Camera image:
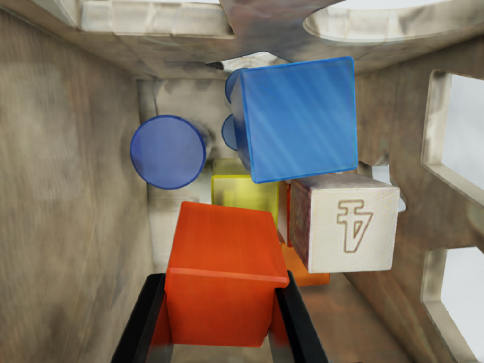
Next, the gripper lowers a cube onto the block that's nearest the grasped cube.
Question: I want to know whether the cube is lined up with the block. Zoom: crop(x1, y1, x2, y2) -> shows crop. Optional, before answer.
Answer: crop(90, 123, 330, 363)
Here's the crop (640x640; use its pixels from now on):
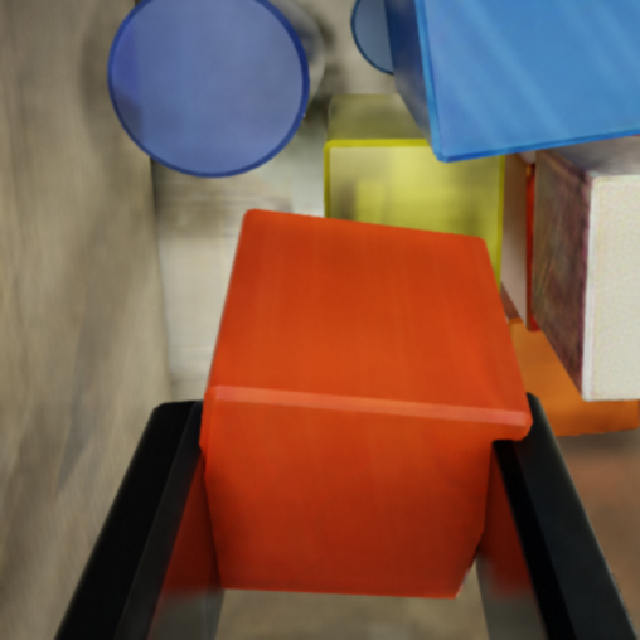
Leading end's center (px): [349, 311]
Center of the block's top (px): [414, 229]
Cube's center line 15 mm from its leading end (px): [349, 406]
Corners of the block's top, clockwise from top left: [321, 140], [507, 138], [501, 311], [324, 316]
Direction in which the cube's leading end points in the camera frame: [-0.07, -0.50, 0.86]
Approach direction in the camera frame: [-0.08, -0.21, 0.97]
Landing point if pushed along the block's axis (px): [348, 251]
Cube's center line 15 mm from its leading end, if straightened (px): [350, 370]
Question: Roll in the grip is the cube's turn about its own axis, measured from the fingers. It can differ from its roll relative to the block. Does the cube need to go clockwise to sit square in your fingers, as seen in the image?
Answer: No
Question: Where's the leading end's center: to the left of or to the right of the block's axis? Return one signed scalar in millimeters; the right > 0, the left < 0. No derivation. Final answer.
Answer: -10.7
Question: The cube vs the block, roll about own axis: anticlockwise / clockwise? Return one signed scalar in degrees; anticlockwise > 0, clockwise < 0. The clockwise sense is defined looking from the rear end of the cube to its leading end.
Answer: -10
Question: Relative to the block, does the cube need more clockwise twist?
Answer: No.
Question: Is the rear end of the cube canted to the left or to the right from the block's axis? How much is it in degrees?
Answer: 3° left
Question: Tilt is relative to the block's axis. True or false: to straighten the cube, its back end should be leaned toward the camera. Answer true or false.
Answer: true
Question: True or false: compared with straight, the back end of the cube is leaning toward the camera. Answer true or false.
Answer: false
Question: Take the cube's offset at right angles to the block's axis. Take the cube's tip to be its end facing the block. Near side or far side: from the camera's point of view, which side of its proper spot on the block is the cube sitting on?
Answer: Far side
